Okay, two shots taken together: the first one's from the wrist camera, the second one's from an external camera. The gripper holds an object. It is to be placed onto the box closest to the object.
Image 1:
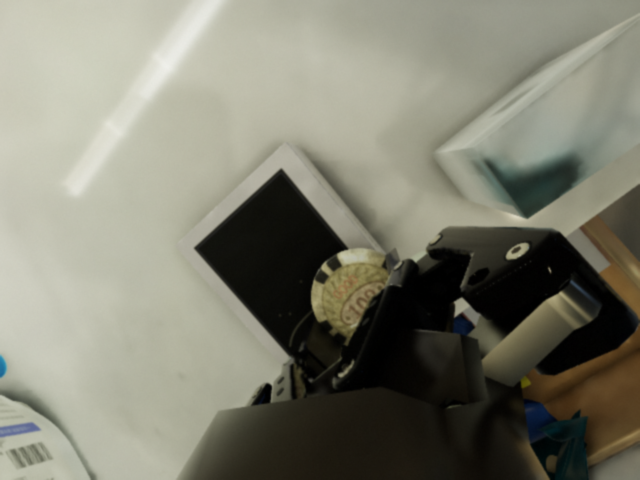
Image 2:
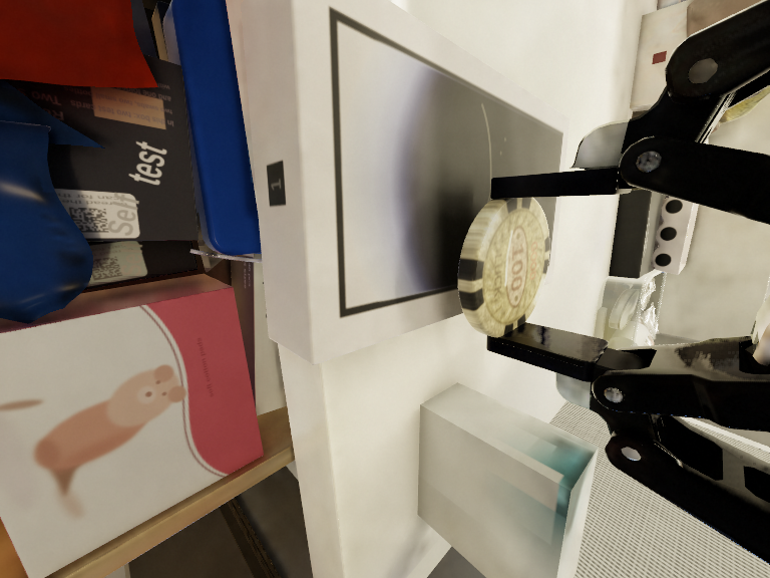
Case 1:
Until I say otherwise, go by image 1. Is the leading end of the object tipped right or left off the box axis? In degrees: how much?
2 deg left
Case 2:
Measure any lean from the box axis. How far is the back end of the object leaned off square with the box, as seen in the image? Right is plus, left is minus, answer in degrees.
2°
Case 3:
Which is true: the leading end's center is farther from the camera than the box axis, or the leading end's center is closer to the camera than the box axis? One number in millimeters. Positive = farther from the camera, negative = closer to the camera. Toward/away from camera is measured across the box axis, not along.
-16.6
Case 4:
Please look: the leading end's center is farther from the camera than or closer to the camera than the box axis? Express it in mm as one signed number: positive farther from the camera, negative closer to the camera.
-16.6
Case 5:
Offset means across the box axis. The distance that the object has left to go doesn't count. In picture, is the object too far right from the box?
Yes
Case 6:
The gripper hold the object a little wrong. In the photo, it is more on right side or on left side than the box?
Right side
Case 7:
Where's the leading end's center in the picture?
[362, 297]
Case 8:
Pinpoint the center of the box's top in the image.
[320, 307]
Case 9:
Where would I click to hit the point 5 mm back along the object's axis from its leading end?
[363, 301]
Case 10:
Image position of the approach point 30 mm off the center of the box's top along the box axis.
[312, 331]
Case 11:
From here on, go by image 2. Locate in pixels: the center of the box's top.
[488, 197]
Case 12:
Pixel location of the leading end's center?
[501, 266]
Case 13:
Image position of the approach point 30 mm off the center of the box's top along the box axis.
[565, 192]
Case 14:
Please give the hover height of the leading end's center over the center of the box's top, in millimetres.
11.4
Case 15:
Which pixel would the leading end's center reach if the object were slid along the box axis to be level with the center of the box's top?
[476, 263]
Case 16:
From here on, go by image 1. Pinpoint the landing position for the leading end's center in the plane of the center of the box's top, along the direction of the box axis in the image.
[363, 290]
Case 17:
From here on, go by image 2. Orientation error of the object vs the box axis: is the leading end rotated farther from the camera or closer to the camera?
farther
